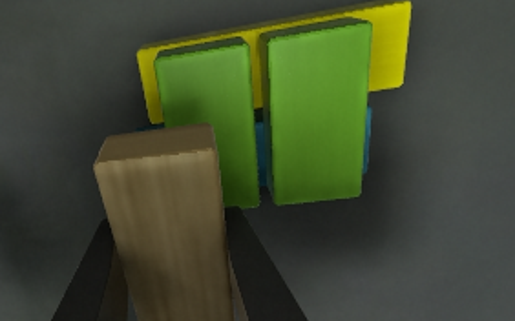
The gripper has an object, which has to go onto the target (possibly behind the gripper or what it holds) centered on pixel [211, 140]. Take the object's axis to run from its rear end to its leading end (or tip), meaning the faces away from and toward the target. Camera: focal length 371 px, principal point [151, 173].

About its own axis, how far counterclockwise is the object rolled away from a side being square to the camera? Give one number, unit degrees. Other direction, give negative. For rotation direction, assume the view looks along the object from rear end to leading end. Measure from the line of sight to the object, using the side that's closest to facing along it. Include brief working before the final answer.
Across its leading end, its midline runs from [127, 224] to [222, 214]
Square to the camera, that would run from [126, 217] to [222, 221]
So it's rolled about 10° counterclockwise
Answer: 10

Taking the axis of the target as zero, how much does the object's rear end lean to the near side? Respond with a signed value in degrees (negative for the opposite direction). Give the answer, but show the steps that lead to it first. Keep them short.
If it were straight, the object would be seen about 34° from end-on
It's seen about 37° from end-on
Its rear end leans 37 - 34 = 3° to the far side, so its leading end points to the near side
Answer: -3

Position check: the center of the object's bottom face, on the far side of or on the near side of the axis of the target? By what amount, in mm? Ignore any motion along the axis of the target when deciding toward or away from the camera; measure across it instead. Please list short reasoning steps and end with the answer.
Leading end at [174, 219], target at [211, 140]
Gap along the axis ≈ 25.1 mm
Pushed straight on, it lands at [177, 177]
Its miss has a component of 36.4 px to the far side
Scale that way ≈ 2.77 px/mm
Offset = 36.4 / 2.77 = 13.1 mm
Answer: Far side, 13.1 mm

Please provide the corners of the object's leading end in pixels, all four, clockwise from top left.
[104, 134], [212, 119], [230, 287], [146, 293]

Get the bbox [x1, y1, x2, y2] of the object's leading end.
[104, 119, 230, 293]

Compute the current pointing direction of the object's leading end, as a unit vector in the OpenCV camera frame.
[0.08, -0.50, 0.86]

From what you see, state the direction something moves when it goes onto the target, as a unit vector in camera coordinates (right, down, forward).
[0.09, -0.46, 0.88]

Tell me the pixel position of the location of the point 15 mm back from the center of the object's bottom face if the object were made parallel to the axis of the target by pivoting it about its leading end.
[172, 254]
